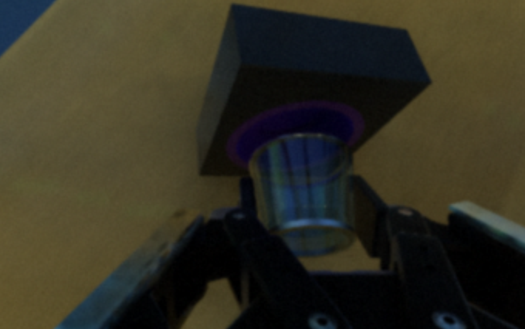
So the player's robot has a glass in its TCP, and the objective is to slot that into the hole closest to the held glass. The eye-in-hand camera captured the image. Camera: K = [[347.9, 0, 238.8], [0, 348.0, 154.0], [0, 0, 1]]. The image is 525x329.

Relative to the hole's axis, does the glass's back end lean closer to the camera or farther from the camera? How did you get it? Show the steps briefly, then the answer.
If it were straight, the glass would be seen about 65° from end-on
It's seen about 57° from end-on
Its back end leans 65 - 57 = 8° closer to the camera, so its leading end points farther from the camera
Answer: Closer
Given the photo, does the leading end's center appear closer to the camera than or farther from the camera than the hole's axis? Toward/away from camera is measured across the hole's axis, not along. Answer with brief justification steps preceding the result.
Leading end at (299, 163), hole at (294, 142)
Gap along the axis ≈ 6.8 mm
Pushed straight in, it lands at (297, 150)
Its miss has a component of 8.7 px farther from the camera
Scale that way ≈ 0.95 px/mm
Offset = 8.7 / 0.95 = 9.2 mm
Answer: Farther
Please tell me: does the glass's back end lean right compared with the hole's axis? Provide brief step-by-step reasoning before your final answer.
Leading end at (299, 163)
30 mm back along its center line: (306, 221)
If it were straight, that would be at (313, 223)
The difference has a component of 6.0 px left
At about 2.31 px/mm, that's 6.0 / 2.31 = 2.6 mm
Its back end leans asin(2.6 / 30) = 5° that way, so its leading end points right
Answer: No
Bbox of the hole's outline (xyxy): [236, 107, 353, 168]
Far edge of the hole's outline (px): (299, 165)
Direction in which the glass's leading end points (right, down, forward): [0.00, -0.82, 0.57]
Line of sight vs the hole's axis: 62°
